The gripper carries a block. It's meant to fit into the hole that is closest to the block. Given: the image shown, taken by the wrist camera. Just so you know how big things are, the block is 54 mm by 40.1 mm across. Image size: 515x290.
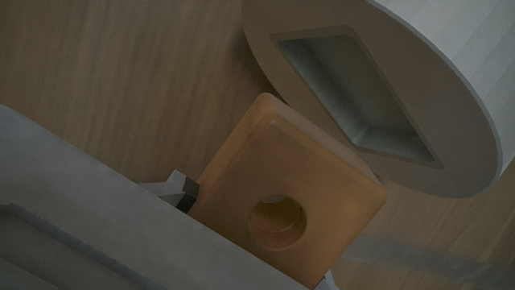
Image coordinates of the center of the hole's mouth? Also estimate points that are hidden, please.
[353, 99]

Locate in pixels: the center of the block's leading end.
[324, 138]

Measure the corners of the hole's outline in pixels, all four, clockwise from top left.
[275, 41], [351, 33], [437, 163], [354, 145]

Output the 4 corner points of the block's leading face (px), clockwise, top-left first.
[265, 88], [363, 157], [392, 195], [272, 112]

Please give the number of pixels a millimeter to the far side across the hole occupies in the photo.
1.2

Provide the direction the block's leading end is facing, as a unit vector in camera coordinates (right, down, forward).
[0.58, -0.78, -0.23]

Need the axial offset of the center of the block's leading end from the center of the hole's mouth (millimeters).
15 mm

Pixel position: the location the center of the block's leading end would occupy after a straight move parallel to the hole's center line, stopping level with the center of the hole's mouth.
[348, 109]

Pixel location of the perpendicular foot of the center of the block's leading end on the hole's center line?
[327, 129]

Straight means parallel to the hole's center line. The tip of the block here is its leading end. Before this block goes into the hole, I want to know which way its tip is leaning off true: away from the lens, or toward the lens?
Toward the lens

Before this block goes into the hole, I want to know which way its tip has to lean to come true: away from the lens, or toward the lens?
Away from the lens

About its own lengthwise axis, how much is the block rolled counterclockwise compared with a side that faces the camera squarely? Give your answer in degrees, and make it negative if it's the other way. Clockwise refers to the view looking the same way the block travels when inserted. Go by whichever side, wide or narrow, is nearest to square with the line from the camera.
-19

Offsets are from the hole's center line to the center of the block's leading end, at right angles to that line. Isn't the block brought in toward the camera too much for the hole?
No

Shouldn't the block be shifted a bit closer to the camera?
Yes

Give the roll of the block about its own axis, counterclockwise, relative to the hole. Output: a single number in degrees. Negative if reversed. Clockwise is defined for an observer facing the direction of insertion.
14

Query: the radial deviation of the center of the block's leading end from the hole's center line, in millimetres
10 mm
